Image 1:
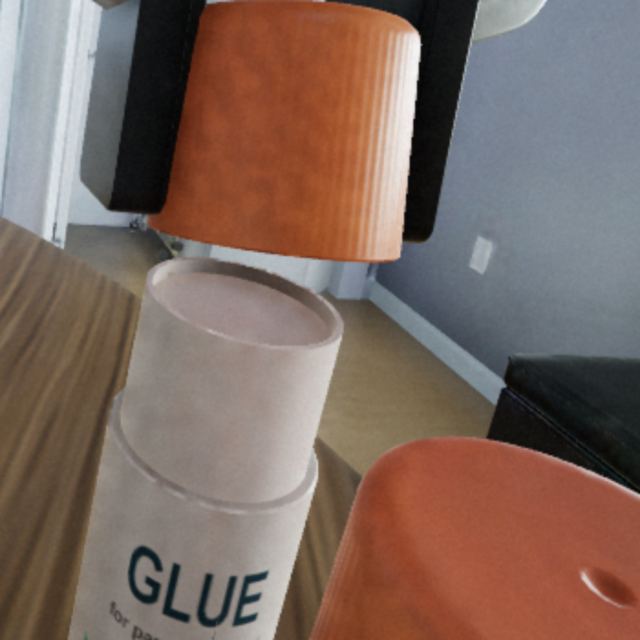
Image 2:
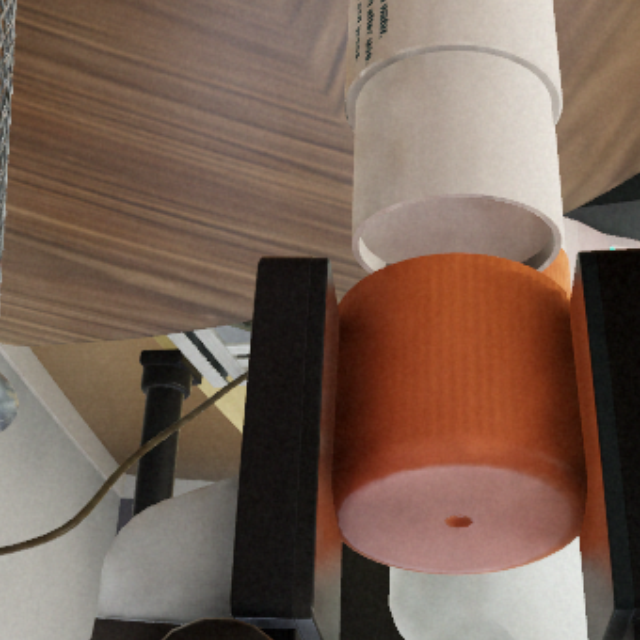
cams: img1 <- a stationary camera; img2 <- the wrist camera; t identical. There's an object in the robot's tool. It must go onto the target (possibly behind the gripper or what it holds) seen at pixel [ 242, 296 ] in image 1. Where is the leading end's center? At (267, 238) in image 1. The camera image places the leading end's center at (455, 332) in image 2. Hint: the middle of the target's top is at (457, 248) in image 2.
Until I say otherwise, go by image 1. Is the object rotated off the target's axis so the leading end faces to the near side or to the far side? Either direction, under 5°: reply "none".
Near side
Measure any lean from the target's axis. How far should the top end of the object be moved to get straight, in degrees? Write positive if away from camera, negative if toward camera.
-12.1°
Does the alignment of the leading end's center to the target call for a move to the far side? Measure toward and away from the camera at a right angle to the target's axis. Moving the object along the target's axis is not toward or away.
Yes
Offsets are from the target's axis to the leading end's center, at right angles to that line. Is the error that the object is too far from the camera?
No
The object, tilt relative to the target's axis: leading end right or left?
Right
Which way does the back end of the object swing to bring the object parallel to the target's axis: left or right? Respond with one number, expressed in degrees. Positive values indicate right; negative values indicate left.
6.7
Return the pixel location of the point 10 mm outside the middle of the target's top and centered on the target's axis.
(260, 220)
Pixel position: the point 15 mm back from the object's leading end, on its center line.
(281, 108)
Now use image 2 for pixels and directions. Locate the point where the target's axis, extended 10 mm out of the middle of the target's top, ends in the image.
(459, 328)
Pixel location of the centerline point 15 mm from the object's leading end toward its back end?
(457, 444)
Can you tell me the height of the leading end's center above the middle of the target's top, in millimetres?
9
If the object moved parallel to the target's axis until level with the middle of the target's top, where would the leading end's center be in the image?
(454, 261)
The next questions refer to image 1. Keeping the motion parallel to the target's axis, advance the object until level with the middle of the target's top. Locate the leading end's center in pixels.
(250, 309)
